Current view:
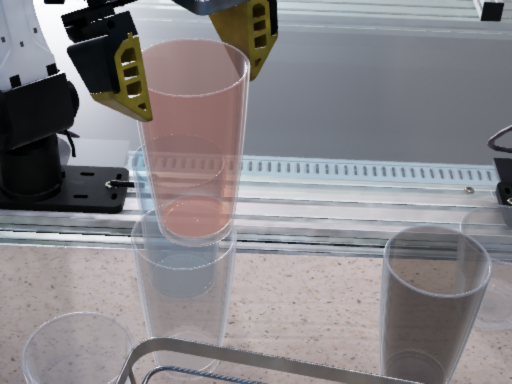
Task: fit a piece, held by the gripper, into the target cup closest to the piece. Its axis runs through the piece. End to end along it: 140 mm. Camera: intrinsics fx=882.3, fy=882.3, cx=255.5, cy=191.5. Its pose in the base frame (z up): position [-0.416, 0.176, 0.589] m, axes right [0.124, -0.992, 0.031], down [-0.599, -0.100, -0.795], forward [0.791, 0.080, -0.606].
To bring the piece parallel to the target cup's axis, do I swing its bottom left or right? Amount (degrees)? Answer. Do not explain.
Left, 1°
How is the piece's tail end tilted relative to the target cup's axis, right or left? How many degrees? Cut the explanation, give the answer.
Left, 1°
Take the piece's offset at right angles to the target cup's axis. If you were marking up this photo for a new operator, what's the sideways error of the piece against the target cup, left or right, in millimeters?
Right, 9.5 mm
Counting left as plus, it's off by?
-9.5 mm
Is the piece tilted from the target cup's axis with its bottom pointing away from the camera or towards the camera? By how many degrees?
0°
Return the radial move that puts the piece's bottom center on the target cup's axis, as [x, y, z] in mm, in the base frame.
[-4.4, 8.8, 0.0]
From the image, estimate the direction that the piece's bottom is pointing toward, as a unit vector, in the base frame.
[0.00, -0.02, -1.00]
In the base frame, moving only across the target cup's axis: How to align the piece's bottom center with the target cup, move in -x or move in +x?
-x
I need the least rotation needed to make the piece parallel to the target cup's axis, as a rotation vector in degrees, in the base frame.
[1, 0, 0]
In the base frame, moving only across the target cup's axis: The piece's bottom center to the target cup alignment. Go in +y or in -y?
+y
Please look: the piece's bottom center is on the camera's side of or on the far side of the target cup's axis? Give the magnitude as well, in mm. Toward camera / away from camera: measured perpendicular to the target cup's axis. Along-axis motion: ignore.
Far side, 2.6 mm
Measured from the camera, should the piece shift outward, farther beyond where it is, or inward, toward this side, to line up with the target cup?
Inward
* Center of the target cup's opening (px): [184, 234]
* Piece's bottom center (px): [196, 223]
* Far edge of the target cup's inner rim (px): [183, 203]
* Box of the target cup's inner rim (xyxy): [134, 203, 234, 268]
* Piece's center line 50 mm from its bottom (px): [194, 171]
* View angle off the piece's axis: 51°
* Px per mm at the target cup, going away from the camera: 0.8
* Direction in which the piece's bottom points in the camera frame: [-0.01, 0.80, 0.60]
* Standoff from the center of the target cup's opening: 8.6 mm
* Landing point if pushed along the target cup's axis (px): [196, 231]
